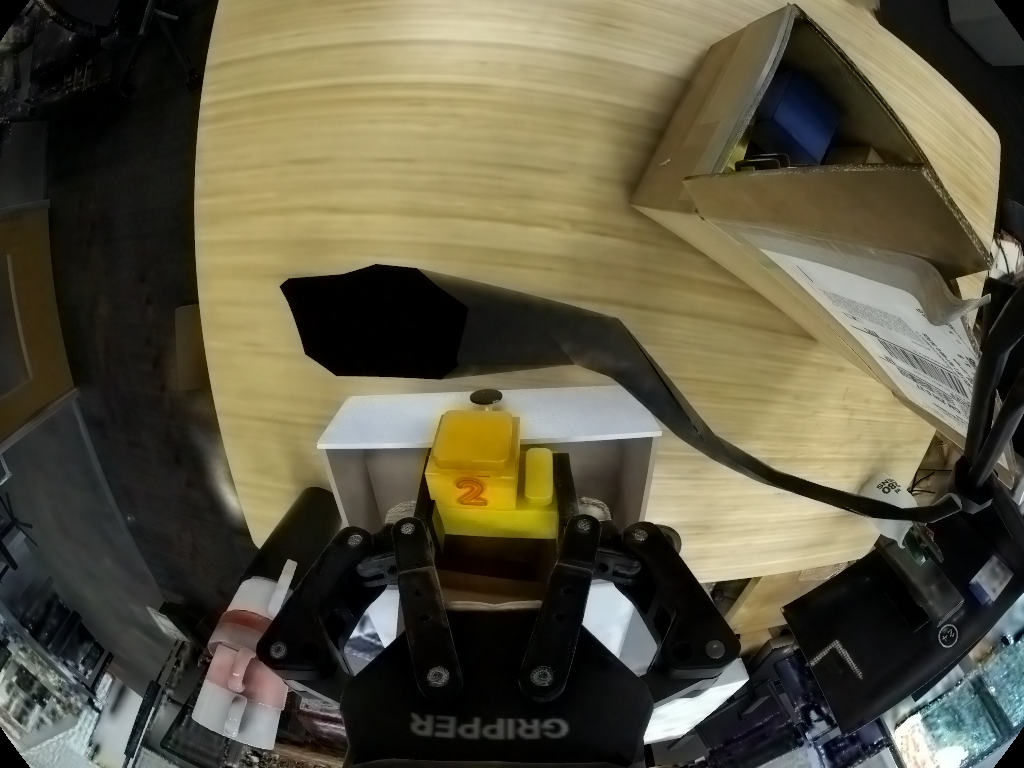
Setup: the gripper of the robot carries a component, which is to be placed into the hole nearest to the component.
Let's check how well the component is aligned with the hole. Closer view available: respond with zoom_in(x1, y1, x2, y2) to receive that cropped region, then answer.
zoom_in(380, 400, 630, 650)
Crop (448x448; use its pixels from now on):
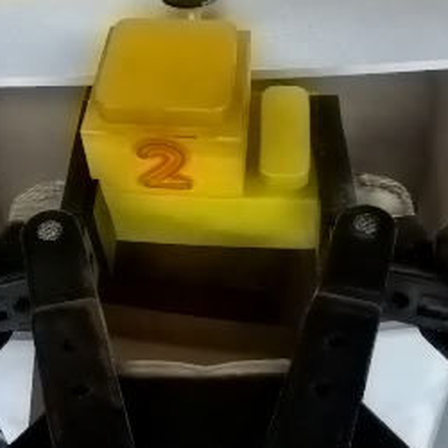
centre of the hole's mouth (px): (204, 264)
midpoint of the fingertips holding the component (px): (214, 121)
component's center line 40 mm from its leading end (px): (207, 72)
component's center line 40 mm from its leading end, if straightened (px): (255, 51)
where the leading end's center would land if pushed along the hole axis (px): (202, 235)
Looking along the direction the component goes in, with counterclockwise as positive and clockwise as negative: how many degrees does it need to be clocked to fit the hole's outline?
4°
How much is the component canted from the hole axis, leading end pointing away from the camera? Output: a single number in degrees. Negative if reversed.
15
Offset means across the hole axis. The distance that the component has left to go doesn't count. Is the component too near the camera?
No
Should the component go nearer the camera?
Yes
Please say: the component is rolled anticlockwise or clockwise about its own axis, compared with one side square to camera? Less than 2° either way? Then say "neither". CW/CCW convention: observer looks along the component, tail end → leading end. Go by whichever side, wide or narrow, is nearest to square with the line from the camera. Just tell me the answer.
clockwise
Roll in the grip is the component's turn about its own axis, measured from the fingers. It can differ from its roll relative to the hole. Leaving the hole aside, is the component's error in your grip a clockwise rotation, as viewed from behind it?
Yes
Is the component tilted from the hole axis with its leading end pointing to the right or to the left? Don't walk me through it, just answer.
right
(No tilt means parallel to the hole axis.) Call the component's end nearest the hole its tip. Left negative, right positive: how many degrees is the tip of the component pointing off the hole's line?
12°
